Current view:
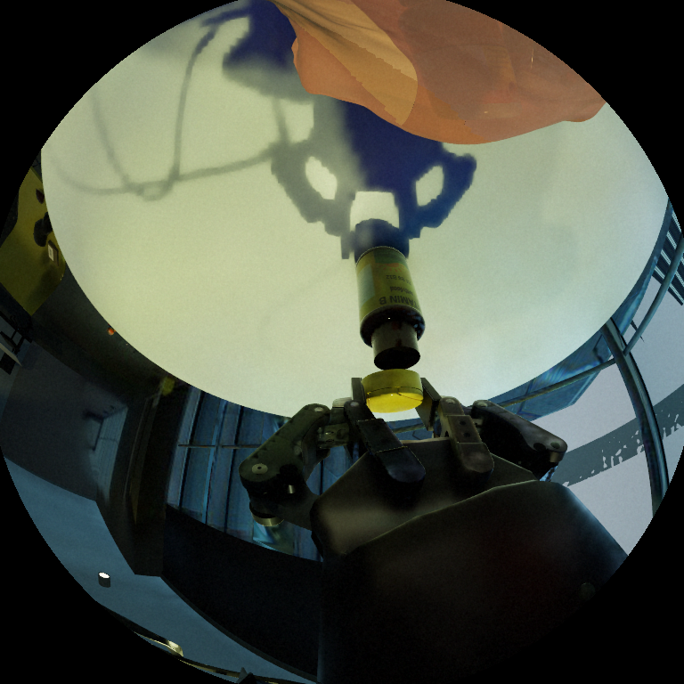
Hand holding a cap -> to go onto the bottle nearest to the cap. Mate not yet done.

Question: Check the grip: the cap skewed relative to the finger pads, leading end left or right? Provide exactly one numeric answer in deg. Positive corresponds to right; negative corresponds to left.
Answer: -1

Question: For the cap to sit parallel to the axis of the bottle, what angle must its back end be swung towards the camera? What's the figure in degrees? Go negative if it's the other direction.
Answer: +5

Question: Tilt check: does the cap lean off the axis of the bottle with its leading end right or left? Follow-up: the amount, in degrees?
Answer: Right, 1°
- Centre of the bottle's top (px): [397, 359]
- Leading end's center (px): [390, 381]
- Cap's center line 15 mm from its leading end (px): [392, 403]
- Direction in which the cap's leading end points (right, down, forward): [-0.01, -0.86, 0.51]
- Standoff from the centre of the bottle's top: 14.7 mm
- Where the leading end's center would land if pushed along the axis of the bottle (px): [388, 362]
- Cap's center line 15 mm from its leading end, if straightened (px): [392, 402]
